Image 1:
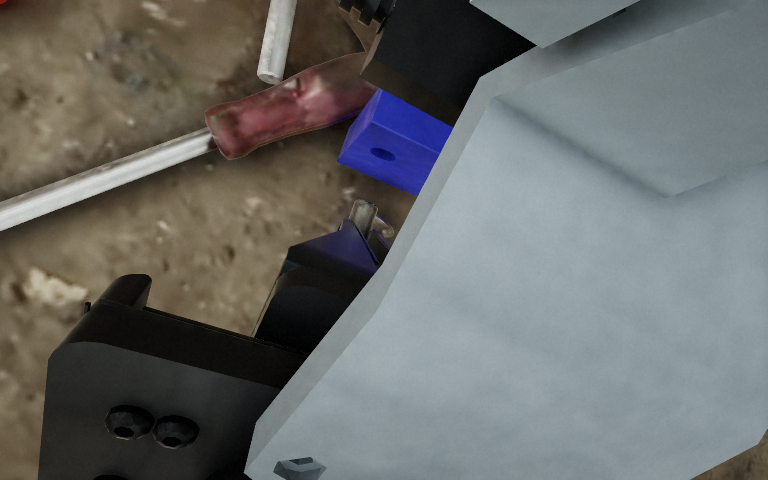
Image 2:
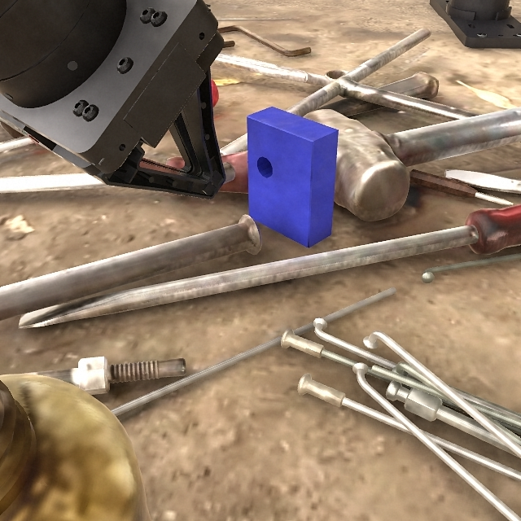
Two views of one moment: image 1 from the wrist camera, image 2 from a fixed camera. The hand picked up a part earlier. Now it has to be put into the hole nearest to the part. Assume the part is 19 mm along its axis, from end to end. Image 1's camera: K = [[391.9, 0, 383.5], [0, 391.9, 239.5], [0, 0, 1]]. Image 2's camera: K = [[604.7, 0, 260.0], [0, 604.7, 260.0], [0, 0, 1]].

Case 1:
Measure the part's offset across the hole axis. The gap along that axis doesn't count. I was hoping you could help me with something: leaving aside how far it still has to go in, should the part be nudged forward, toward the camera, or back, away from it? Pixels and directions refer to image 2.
back
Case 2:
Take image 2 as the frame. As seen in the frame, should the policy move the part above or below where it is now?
Below
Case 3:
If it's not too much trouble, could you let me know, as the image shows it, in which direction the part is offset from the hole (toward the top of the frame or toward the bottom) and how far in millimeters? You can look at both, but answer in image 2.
Toward the top of the frame, 6 mm
